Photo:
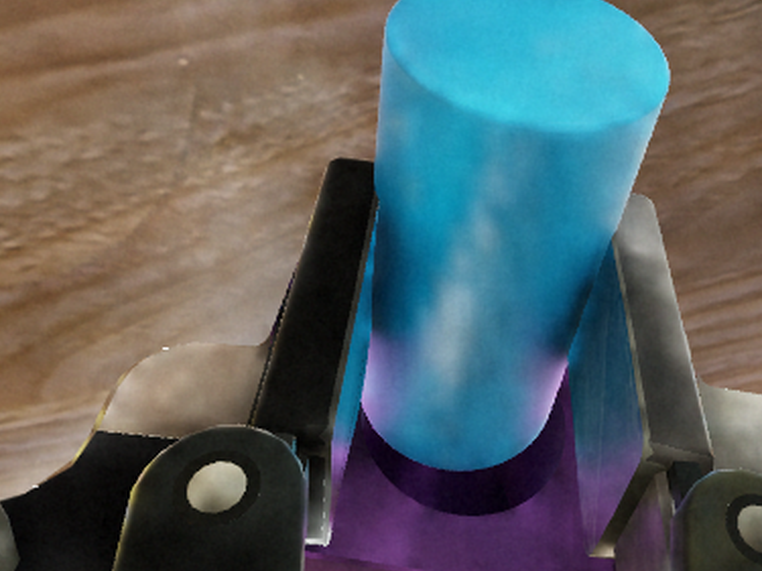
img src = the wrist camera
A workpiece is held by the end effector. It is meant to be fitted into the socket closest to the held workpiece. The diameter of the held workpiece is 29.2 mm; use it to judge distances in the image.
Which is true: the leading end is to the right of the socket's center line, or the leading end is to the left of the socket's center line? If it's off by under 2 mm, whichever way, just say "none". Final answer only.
left

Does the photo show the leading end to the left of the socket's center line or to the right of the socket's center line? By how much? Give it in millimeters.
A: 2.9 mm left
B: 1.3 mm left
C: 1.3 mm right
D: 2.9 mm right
A

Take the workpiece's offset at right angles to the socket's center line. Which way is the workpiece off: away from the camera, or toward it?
away

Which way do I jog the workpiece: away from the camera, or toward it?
toward

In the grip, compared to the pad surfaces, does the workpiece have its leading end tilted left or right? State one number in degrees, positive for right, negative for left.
0

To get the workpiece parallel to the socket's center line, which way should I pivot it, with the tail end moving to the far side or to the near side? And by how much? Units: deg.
0 deg

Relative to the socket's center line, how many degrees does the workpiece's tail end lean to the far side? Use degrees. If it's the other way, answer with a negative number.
0

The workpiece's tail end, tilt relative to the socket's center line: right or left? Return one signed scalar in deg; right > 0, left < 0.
-4

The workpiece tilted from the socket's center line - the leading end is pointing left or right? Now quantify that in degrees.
4 deg right

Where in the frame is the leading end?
(457, 382)

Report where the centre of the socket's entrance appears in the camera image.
(466, 413)

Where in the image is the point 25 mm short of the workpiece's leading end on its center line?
(481, 271)

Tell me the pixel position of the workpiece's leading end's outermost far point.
(482, 312)

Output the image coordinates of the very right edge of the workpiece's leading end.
(549, 411)

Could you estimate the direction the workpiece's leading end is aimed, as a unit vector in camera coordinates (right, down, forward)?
[-0.18, 0.74, 0.64]

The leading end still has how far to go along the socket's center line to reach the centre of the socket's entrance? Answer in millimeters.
4.5 mm

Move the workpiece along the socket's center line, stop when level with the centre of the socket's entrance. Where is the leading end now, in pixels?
(451, 399)
